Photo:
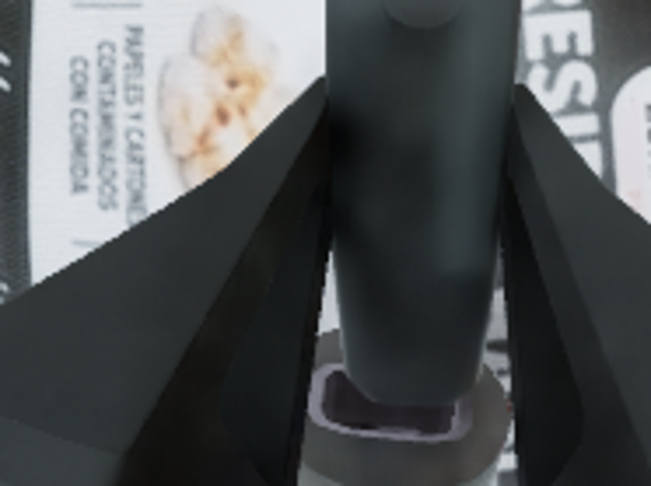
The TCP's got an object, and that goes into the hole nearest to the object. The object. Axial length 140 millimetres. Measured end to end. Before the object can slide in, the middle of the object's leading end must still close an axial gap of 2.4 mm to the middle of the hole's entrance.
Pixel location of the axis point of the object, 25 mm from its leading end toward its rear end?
(414, 303)
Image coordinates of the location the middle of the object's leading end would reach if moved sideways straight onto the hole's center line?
(391, 395)
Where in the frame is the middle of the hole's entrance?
(390, 401)
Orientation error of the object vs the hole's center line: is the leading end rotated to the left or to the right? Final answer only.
right
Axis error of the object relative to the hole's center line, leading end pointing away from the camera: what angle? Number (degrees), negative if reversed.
0
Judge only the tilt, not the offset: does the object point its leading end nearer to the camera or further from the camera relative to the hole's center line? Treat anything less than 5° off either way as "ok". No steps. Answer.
ok
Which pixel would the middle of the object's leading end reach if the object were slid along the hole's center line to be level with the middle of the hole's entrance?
(411, 395)
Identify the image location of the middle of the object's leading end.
(412, 388)
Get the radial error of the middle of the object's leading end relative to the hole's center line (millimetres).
4.5 mm
